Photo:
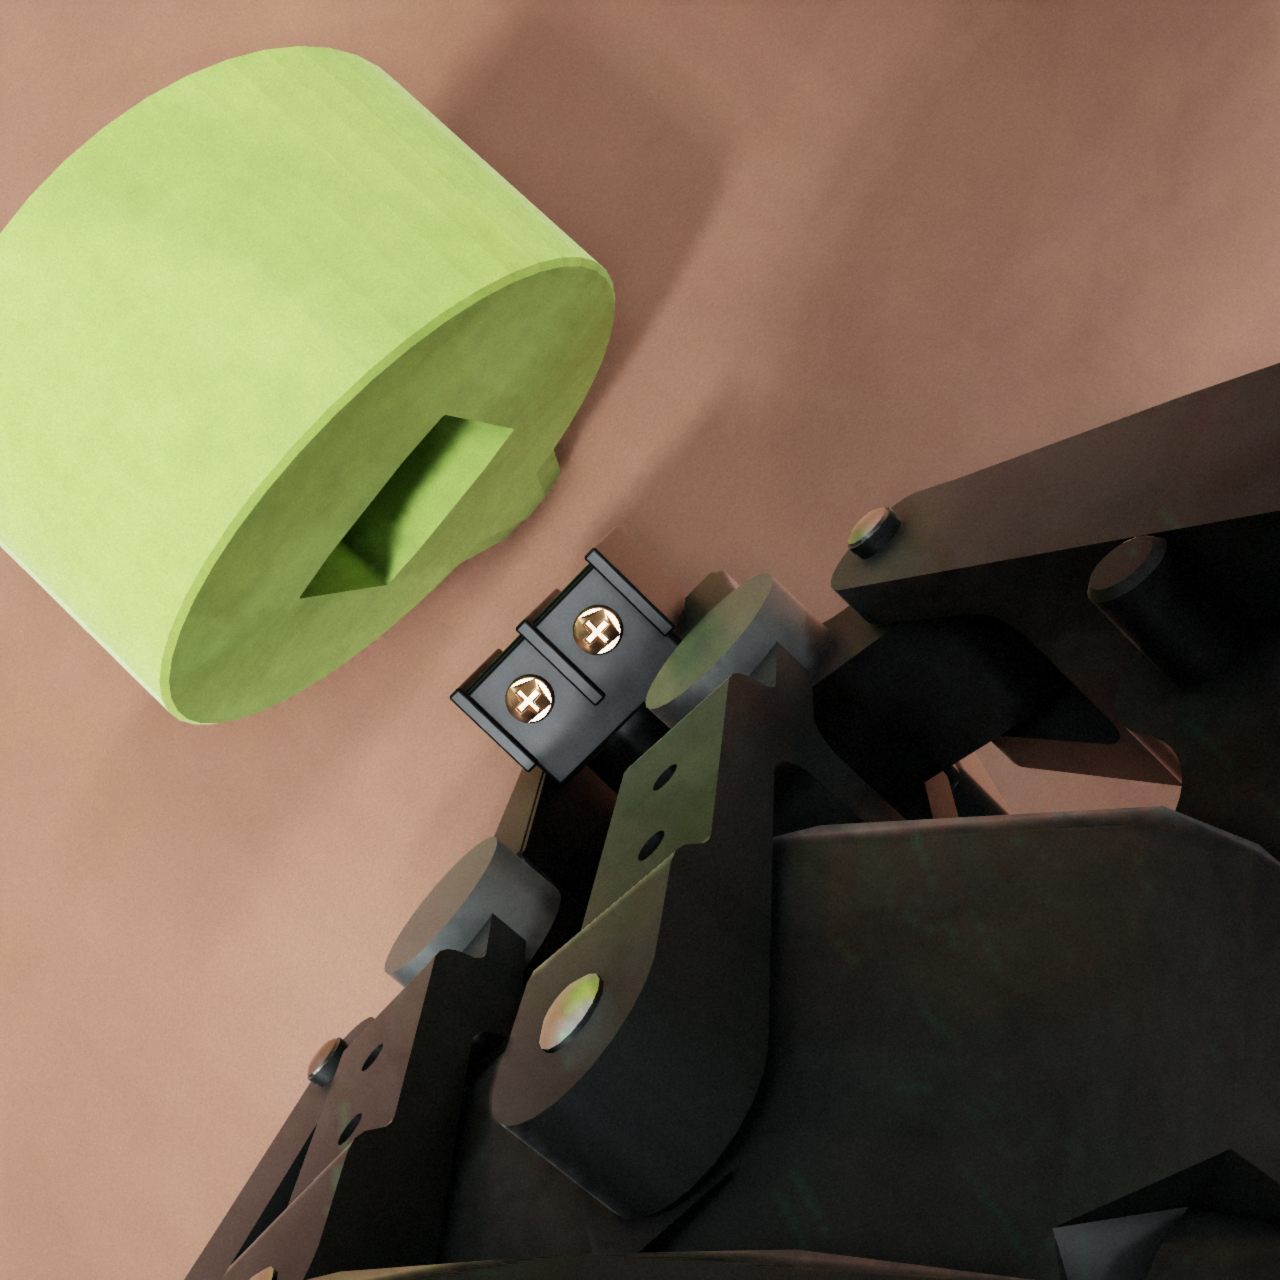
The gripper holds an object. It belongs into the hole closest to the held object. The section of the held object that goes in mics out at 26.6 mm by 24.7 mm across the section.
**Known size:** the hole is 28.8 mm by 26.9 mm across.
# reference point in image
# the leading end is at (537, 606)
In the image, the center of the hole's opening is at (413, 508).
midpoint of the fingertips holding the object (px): (676, 716)
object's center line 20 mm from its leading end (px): (645, 711)
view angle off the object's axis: 90 deg
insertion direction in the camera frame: [-0.73, -0.68, 0.08]
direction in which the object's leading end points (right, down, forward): [-0.72, -0.69, -0.08]
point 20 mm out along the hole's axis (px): (525, 614)
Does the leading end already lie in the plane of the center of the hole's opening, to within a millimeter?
no
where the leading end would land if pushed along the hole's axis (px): (431, 507)
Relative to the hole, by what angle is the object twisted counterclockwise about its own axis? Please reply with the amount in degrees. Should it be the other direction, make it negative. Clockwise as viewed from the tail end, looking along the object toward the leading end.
0
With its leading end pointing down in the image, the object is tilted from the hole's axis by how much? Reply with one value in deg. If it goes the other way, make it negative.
-1
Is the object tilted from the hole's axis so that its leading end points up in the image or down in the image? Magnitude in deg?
up, 1 deg
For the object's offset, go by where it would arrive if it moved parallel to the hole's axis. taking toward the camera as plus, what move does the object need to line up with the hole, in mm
+5.2 mm
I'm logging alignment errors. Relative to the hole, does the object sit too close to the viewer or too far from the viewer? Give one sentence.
It sits too far from the viewer.
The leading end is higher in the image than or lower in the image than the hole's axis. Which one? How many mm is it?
higher, 1.8 mm
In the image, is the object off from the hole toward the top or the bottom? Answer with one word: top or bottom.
top
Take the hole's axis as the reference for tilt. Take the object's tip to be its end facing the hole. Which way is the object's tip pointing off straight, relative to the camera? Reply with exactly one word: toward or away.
toward
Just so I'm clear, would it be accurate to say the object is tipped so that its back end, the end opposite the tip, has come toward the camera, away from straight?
No
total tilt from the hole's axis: 9 deg
